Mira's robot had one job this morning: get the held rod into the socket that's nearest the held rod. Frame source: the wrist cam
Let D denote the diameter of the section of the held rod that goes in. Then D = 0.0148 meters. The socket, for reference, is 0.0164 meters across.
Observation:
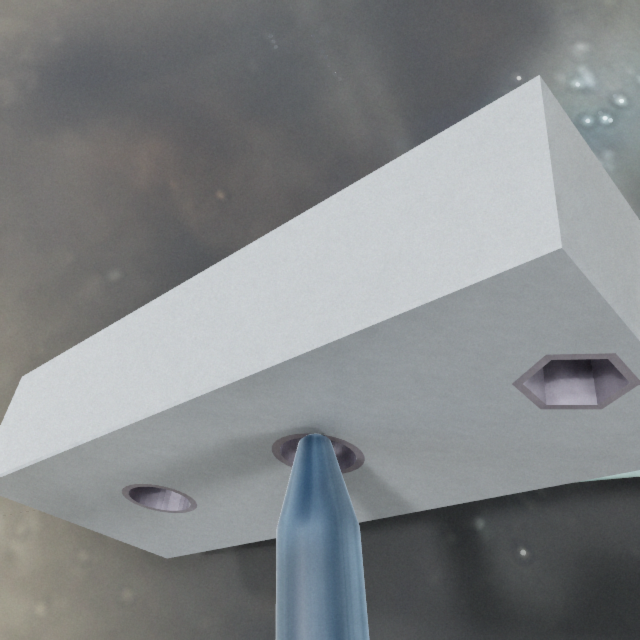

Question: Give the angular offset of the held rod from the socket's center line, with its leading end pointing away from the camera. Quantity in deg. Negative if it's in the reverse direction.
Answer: 9
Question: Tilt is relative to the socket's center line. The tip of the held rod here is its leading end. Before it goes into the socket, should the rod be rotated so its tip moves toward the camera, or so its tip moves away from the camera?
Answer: It should be rotated so its tip moves toward the camera.
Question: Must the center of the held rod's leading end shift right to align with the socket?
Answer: Yes
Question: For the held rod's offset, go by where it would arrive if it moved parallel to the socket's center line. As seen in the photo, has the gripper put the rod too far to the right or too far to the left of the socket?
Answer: It has put it too far to the left.
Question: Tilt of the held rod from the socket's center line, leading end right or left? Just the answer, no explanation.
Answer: Left
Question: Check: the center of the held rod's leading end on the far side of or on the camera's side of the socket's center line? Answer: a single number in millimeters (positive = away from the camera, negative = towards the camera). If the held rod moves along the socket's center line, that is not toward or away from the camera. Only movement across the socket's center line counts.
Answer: -11.3
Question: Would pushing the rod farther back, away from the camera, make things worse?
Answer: No
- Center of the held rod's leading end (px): [314, 439]
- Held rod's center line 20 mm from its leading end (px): [318, 535]
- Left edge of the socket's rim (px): [279, 449]
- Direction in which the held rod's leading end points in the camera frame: [-0.04, -0.72, 0.69]
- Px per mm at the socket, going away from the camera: 2.0
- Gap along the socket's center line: 1.9 mm
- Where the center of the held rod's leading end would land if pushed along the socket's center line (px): [315, 430]
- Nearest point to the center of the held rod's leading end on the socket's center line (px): [316, 463]
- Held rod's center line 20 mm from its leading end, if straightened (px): [301, 540]
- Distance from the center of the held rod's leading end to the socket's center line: 11.4 mm
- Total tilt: 12°
